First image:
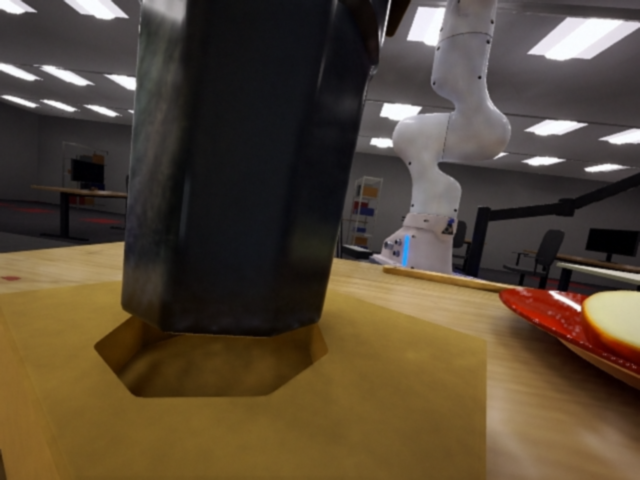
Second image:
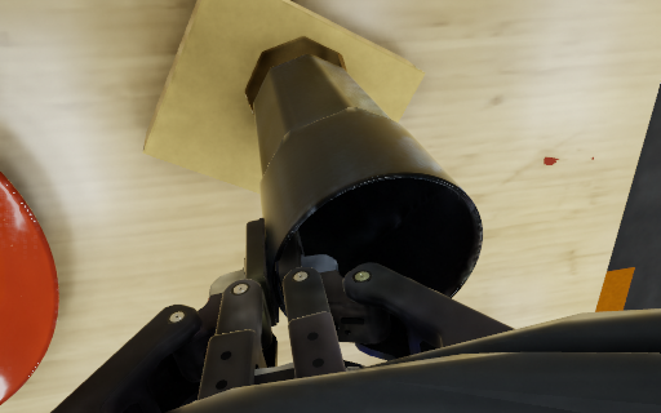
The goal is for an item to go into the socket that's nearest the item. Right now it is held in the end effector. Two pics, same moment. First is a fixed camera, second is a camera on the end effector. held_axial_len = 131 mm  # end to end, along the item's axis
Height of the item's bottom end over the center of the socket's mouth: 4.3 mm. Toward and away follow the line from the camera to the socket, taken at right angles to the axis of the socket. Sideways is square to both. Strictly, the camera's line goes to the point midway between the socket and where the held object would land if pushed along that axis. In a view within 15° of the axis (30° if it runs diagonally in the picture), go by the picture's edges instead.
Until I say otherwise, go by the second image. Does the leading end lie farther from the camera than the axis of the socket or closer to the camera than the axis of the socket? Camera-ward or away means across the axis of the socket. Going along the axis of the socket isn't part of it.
Farther
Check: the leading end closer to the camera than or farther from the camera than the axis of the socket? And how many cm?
0.39 cm farther
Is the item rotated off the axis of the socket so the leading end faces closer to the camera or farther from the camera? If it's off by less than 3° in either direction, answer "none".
Closer
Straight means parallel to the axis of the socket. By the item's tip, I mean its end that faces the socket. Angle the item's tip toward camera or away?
away
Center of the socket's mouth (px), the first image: [229, 328]
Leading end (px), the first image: [232, 308]
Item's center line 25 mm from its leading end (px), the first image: [244, 227]
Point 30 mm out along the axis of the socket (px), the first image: [239, 226]
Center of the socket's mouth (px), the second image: [300, 93]
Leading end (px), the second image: [303, 102]
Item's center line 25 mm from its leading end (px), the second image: [314, 124]
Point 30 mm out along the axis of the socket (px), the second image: [310, 110]
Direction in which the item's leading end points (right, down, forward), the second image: [-0.24, -0.58, 0.78]
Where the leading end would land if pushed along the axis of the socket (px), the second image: [302, 99]
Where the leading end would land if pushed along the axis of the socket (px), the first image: [231, 322]
